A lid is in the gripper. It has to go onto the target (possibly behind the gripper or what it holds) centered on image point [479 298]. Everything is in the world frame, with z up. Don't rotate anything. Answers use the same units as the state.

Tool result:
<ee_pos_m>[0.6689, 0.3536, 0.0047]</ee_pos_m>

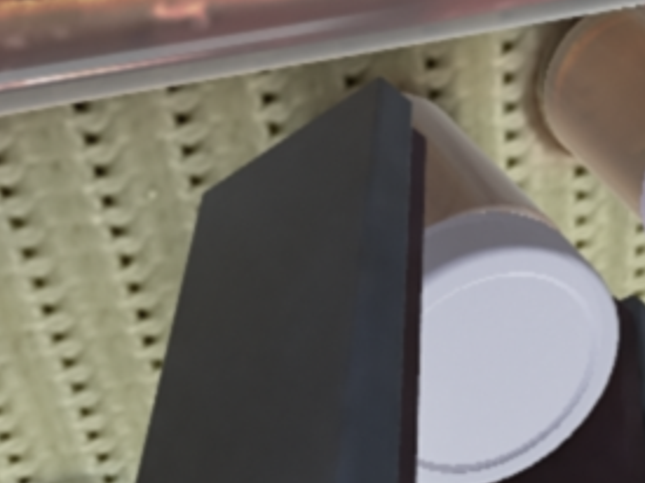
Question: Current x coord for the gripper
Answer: 0.6689
